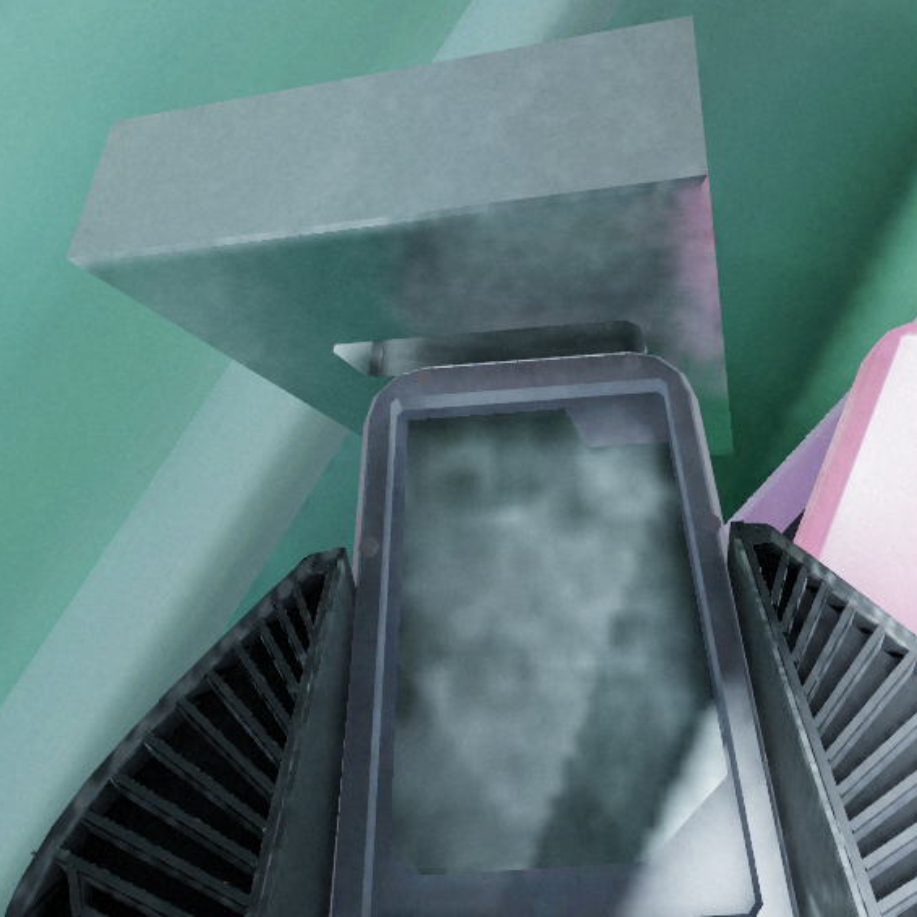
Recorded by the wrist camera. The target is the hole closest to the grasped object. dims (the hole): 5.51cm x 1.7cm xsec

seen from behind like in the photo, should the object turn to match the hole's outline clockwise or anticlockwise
anticlockwise
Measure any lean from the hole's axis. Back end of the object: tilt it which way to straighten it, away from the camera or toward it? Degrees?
Away from the camera, 9.6°
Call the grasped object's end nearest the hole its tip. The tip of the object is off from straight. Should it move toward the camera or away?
toward
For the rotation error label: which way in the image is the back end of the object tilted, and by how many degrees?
Right, 4.2°
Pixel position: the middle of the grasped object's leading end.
[528, 374]
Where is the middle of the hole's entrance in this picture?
[487, 351]
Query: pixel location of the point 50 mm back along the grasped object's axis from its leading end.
[548, 695]
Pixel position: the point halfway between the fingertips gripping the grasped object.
[541, 565]
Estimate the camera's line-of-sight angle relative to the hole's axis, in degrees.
68.1°
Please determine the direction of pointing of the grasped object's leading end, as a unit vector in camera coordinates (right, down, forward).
[-0.05, -0.81, 0.58]
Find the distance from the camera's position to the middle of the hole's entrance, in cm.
13.4 cm
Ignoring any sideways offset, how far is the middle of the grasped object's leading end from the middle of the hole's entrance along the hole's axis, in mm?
4.1 mm
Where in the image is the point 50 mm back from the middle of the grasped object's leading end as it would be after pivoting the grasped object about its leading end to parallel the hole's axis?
[520, 698]
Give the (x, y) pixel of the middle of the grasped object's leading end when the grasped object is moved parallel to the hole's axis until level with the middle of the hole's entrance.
[528, 352]
